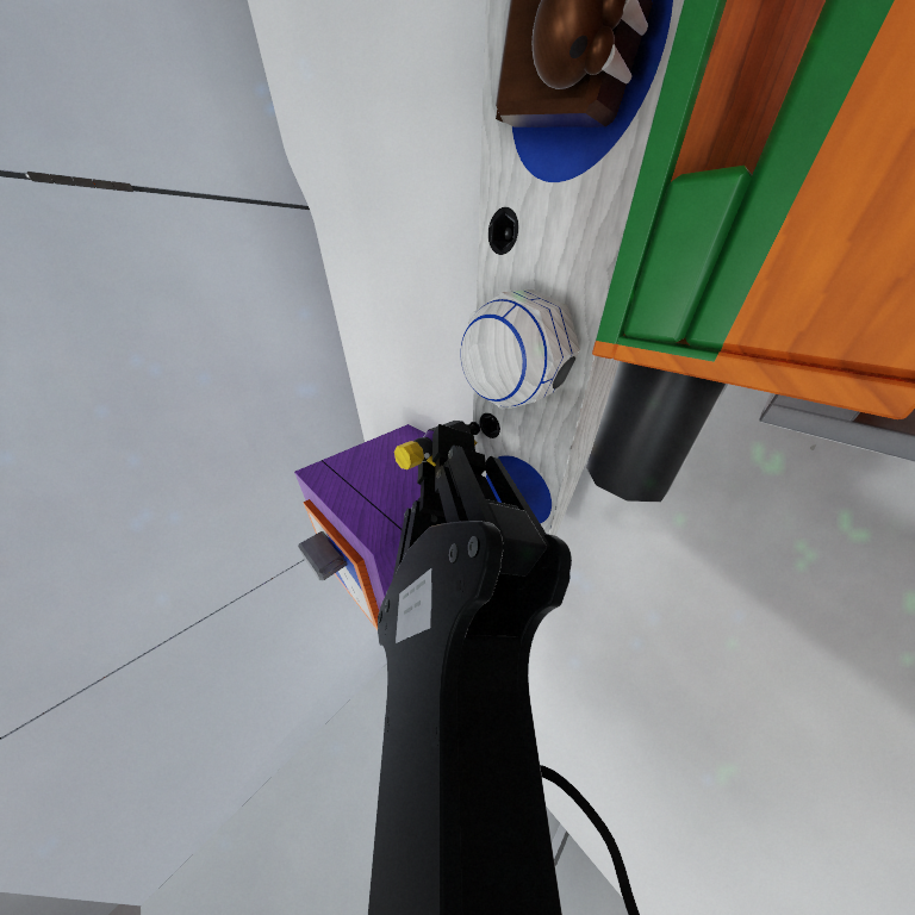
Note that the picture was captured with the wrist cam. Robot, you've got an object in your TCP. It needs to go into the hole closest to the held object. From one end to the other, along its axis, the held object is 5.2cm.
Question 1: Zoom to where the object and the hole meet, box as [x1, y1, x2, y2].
[430, 370, 550, 490]
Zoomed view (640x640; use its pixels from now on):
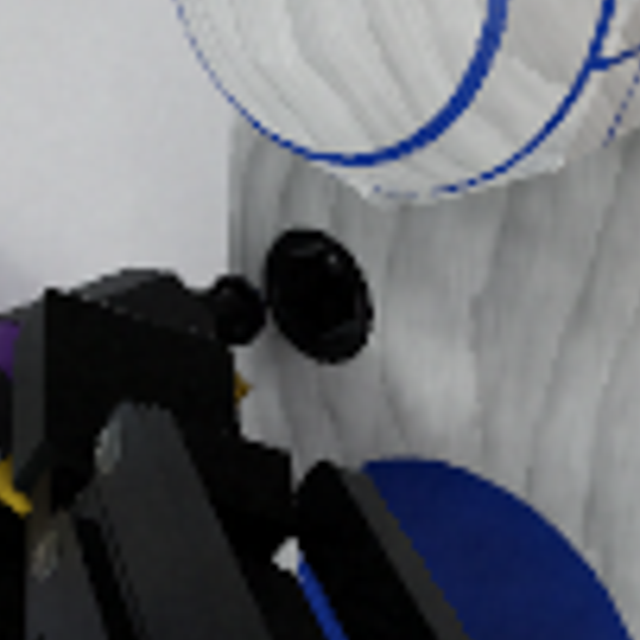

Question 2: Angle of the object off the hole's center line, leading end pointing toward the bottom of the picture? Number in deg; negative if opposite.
3

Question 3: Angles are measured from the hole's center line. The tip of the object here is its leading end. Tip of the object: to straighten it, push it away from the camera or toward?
Toward

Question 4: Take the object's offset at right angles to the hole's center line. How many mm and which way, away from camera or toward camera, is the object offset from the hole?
7.8 mm away from the camera.

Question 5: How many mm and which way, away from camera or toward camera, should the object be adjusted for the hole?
7.8 mm toward the camera.

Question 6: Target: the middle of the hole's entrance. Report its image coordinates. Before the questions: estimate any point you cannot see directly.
(316, 296)

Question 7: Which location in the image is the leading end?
(248, 304)

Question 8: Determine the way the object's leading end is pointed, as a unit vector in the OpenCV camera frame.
[0.65, -0.32, 0.69]

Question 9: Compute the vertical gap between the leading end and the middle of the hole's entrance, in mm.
1.3 mm

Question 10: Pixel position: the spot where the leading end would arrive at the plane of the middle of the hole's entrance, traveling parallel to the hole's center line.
(257, 300)

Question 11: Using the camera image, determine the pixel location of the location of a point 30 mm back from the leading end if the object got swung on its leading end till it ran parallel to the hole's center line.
(28, 419)

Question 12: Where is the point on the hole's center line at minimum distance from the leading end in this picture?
(307, 301)
